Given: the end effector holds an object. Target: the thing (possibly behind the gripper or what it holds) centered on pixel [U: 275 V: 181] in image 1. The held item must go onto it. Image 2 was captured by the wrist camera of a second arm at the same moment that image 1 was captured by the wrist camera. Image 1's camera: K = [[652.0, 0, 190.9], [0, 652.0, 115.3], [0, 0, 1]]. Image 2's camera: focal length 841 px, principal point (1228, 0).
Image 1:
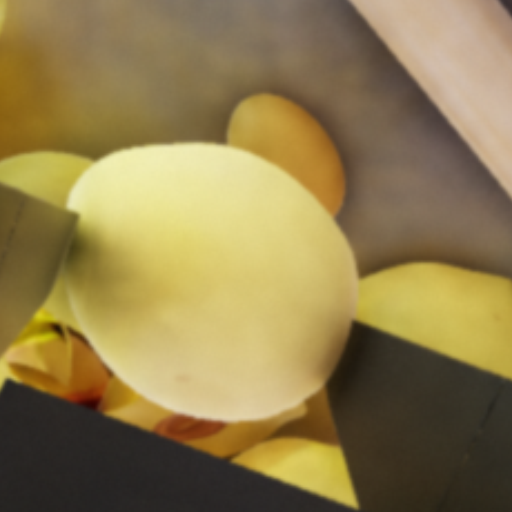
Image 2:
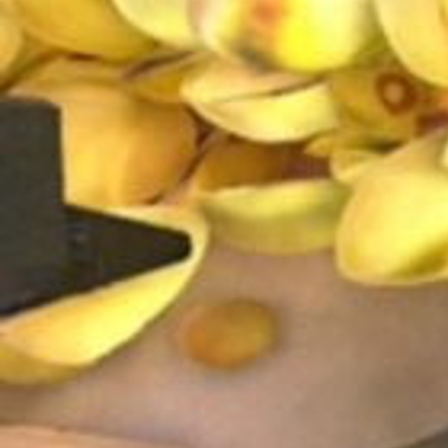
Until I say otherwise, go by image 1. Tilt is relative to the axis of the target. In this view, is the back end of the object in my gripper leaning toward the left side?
No
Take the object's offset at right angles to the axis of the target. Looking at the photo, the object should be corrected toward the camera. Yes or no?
Yes
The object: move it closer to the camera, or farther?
Closer
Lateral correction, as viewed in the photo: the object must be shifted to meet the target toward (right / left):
Right
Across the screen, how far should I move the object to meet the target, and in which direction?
5.5 mm to the right
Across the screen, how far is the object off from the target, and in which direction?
5.5 mm to the left
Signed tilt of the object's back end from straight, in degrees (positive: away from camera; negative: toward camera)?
+8°
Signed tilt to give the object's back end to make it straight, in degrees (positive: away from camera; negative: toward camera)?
-8°
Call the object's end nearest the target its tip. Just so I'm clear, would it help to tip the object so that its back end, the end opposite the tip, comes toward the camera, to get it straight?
Yes
